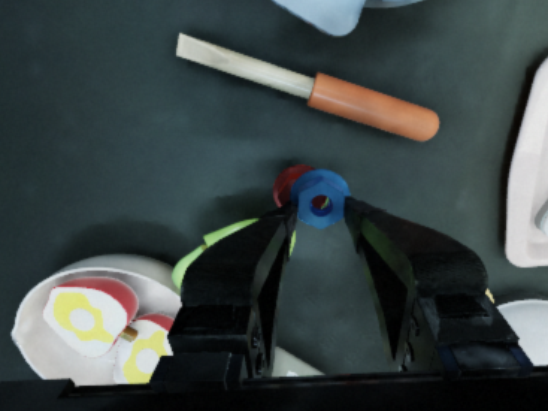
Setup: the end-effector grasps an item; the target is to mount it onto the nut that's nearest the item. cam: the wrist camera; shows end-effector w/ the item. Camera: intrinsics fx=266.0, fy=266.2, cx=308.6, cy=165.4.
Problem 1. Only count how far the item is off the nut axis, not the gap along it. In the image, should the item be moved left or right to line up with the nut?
Left
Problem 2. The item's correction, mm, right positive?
-10.9 mm
